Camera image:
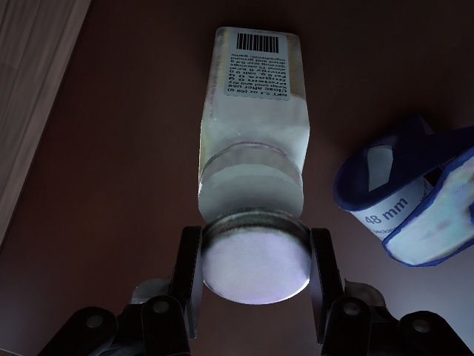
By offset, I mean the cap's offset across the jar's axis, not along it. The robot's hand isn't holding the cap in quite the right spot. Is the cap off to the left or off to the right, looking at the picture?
It's off to the right.
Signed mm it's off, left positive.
-2.4 mm
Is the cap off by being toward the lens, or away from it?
Away from the lens, 18.3 mm.
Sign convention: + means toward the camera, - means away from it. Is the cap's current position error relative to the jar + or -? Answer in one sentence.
The error is -.
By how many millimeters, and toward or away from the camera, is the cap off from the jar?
18.3 mm away from the camera.
